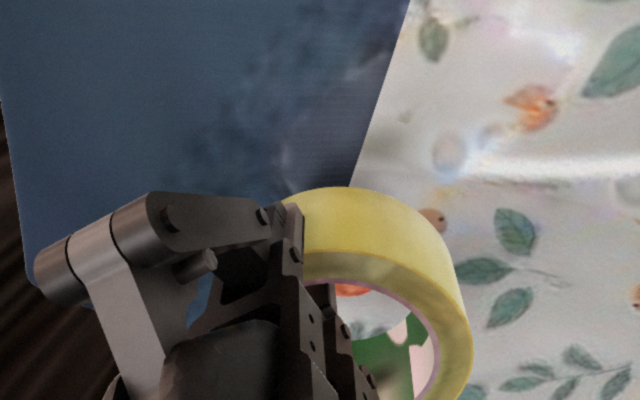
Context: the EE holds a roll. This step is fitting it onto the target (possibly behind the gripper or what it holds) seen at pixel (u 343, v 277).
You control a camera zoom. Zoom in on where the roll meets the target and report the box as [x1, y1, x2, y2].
[170, 90, 480, 400]
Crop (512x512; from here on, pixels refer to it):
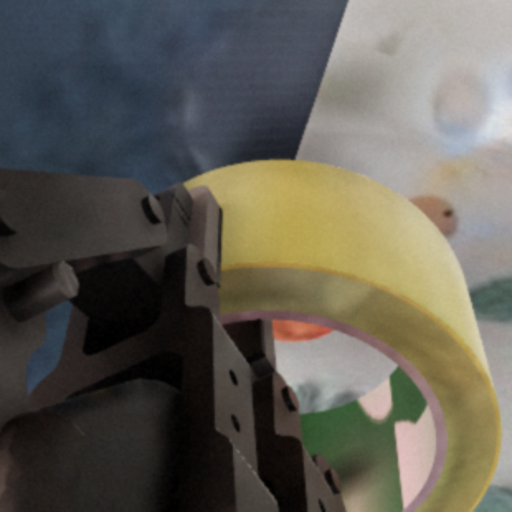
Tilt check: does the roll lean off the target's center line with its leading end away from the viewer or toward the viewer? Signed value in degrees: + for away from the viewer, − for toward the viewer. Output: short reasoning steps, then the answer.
If it were straight, the roll would be seen about 38° from end-on
It's seen about 38° from end-on
Its rear end leans 38 - 38 = 0°
Answer: 0
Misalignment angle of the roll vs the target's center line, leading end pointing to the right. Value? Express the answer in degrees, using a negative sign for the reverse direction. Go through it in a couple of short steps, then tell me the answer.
Leading end at (284, 319)
20 mm back along its center line: (281, 366)
If it were straight, that would be at (276, 364)
The difference has a component of 5.2 px to the right
At about 3.76 px/mm, that's 5.2 / 3.76 = 1.4 mm
Its rear end leans asin(1.4 / 20) = 4° that way, so its leading end points to the left
Answer: -4
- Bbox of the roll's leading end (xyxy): [107, 159, 467, 447]
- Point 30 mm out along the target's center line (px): (273, 378)
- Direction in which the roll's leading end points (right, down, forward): [0.08, -0.48, 0.88]
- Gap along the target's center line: 4.3 mm
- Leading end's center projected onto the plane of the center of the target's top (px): (286, 310)
